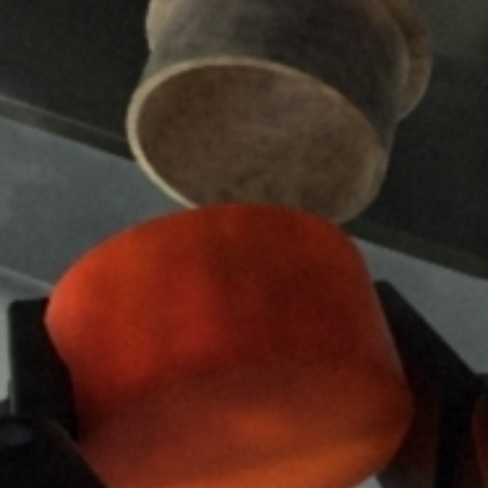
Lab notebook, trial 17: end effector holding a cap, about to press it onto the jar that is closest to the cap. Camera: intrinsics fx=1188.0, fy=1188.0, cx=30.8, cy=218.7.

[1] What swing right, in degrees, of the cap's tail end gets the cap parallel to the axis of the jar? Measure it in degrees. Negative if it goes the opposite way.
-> -24.5

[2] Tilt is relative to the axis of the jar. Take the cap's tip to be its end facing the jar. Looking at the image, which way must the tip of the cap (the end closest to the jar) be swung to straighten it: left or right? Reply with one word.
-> right

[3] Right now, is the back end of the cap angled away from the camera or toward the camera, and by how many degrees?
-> Toward the camera, 4.8 degrees

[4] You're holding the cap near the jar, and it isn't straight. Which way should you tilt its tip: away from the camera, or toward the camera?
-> toward

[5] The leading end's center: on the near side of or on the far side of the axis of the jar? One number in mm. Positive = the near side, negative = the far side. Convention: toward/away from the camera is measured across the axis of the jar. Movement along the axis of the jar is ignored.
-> -0.1

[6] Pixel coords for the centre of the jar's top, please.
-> (251, 152)

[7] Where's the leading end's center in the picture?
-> (204, 306)

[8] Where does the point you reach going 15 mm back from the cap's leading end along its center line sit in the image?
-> (227, 402)

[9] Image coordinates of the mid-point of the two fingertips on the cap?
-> (194, 350)

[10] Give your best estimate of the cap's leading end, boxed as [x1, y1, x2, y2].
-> [44, 201, 365, 391]

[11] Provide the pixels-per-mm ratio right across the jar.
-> 6.8

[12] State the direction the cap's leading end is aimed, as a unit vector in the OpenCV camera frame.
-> [-0.10, -0.77, 0.63]

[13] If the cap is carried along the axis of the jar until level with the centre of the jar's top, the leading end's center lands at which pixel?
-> (251, 153)
